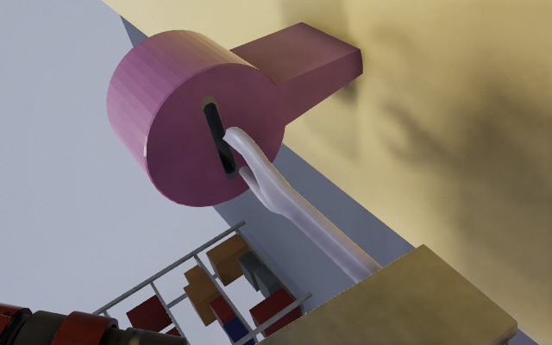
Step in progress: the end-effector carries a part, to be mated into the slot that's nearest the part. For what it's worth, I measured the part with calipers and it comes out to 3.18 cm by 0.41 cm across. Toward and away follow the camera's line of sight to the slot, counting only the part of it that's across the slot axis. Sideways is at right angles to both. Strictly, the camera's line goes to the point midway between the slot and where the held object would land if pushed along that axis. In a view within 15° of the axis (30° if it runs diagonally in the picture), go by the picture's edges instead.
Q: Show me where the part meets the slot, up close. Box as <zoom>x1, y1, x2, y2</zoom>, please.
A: <zoom>150, 0, 480, 330</zoom>
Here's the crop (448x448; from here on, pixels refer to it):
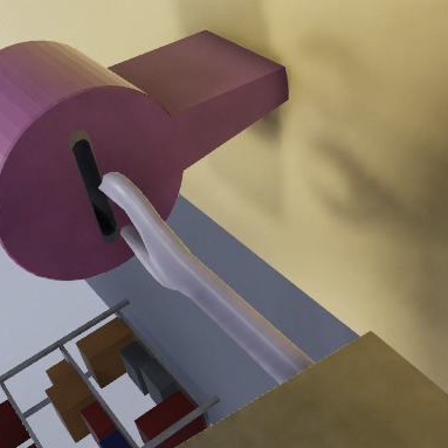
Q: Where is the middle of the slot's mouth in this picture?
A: (95,190)
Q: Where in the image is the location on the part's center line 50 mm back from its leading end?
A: (222,305)
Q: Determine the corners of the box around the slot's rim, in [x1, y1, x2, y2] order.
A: [73, 139, 116, 235]
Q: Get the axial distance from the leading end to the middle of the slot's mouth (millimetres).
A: 14.6 mm
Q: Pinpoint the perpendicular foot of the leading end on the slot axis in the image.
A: (122,214)
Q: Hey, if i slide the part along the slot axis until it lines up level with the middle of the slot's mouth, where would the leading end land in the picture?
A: (87,180)
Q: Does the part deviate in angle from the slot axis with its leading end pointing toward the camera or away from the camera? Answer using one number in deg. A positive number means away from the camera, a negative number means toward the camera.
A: +4.7
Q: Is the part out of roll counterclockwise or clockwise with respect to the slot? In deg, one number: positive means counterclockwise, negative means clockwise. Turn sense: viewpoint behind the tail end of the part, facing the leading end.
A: +4.4
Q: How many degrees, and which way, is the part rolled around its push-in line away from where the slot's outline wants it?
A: 4.4° counterclockwise.
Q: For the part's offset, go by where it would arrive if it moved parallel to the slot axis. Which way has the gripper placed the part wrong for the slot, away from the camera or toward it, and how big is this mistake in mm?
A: Toward the camera, 4.4 mm.
